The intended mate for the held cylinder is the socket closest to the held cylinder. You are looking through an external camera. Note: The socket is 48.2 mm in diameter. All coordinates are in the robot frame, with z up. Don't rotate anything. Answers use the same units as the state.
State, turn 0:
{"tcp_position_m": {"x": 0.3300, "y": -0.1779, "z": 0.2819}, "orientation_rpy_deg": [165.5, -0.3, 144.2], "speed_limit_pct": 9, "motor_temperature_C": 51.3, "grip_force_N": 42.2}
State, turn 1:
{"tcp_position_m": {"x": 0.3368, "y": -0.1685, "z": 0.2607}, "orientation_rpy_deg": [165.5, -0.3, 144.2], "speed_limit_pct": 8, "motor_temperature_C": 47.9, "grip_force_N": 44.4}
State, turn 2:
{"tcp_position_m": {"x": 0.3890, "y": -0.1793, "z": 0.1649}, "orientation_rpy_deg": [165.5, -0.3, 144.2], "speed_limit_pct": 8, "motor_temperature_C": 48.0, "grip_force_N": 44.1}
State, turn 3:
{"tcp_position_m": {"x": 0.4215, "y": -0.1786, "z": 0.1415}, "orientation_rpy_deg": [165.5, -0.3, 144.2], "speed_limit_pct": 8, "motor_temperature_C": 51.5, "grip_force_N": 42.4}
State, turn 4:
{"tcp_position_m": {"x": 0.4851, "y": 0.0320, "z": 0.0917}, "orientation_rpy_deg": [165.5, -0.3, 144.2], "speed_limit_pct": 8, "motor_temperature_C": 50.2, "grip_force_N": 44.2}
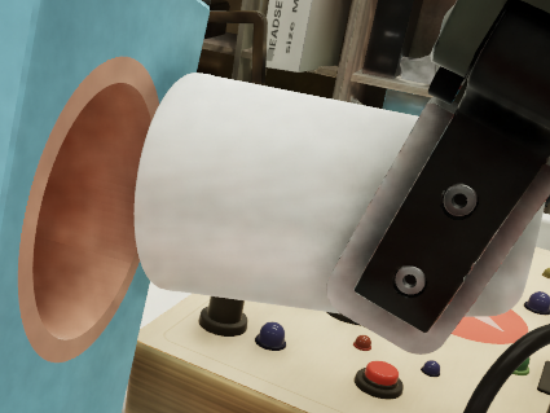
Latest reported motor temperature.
50.2 C
